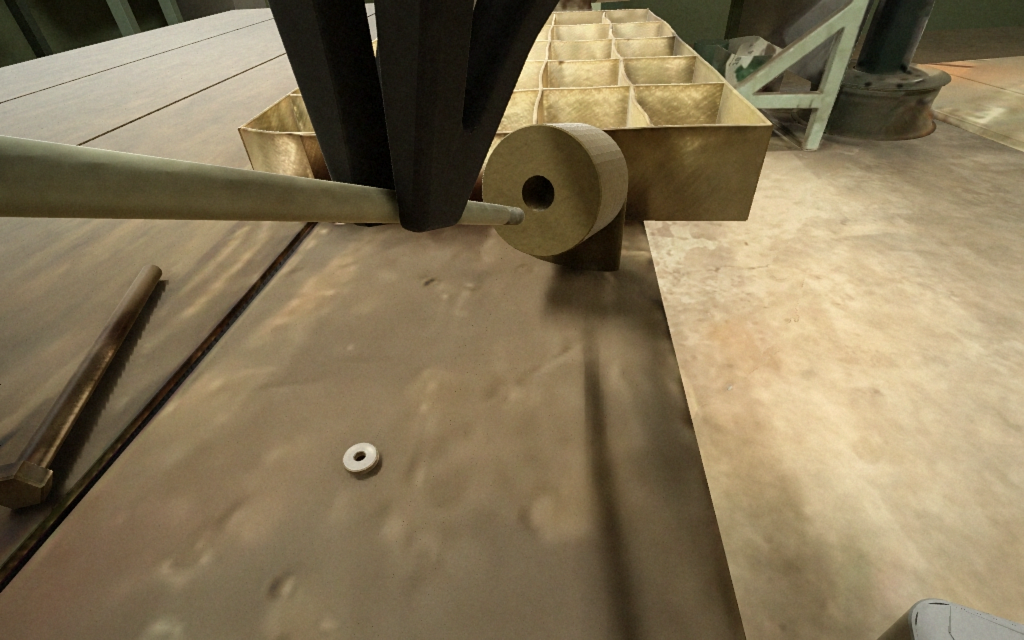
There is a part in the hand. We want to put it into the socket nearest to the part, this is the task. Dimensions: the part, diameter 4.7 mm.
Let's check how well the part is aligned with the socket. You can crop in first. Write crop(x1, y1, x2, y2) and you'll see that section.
crop(460, 160, 580, 280)
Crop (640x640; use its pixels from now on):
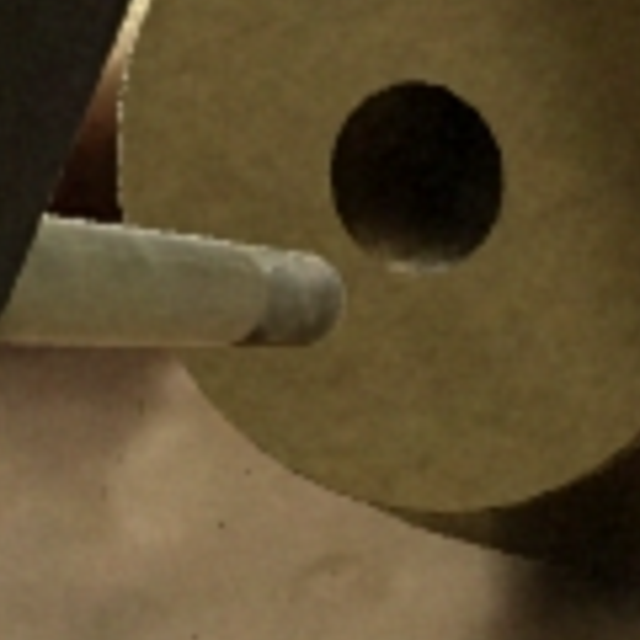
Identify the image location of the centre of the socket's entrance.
(415, 179)
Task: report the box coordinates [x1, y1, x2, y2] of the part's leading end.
[272, 257, 353, 344]
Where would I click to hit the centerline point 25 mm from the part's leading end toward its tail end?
(151, 288)
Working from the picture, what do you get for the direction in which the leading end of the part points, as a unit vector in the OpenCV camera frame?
[0.28, -0.18, 0.94]
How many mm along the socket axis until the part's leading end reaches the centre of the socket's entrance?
13.0 mm
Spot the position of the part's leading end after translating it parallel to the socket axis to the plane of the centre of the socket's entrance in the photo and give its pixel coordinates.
(411, 262)
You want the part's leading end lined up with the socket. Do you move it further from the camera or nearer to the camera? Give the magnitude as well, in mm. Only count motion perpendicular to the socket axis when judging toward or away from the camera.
nearer, 1.8 mm
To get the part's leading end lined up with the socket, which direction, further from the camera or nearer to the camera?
nearer
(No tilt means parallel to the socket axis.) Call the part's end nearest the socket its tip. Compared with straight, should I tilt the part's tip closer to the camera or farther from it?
Closer to the camera.
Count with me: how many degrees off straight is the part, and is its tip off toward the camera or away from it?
12 degrees, away from the camera.
